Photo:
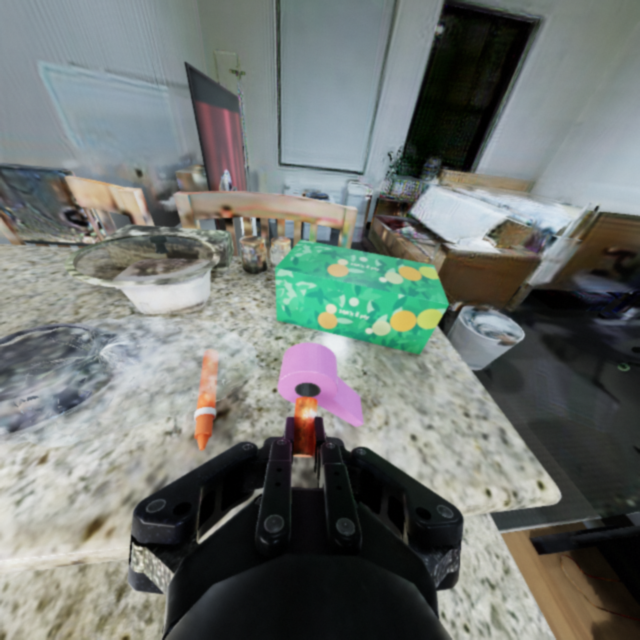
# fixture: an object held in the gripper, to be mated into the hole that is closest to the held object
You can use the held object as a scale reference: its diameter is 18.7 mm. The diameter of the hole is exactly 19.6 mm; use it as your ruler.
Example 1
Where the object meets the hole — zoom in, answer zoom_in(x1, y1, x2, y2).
zoom_in(270, 370, 370, 470)
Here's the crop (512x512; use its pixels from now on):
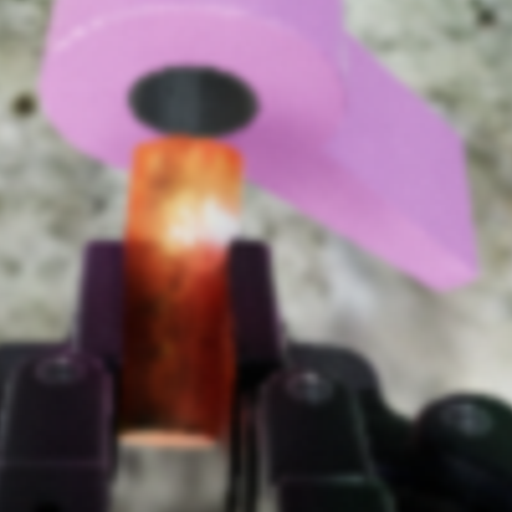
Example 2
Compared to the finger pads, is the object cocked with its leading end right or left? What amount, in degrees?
1° right
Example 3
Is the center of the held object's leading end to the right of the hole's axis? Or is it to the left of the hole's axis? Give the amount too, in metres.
0.000 m
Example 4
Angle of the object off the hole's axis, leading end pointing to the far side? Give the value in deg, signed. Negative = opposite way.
-12
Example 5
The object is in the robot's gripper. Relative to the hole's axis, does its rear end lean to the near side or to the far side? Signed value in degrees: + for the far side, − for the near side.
12
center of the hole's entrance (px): (193, 103)
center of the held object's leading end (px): (188, 157)
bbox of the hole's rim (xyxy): [136, 70, 250, 135]
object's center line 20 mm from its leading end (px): (178, 286)
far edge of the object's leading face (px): (186, 175)
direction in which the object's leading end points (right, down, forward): [0.04, -0.78, 0.62]
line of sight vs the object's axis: 72°
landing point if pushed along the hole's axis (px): (191, 109)
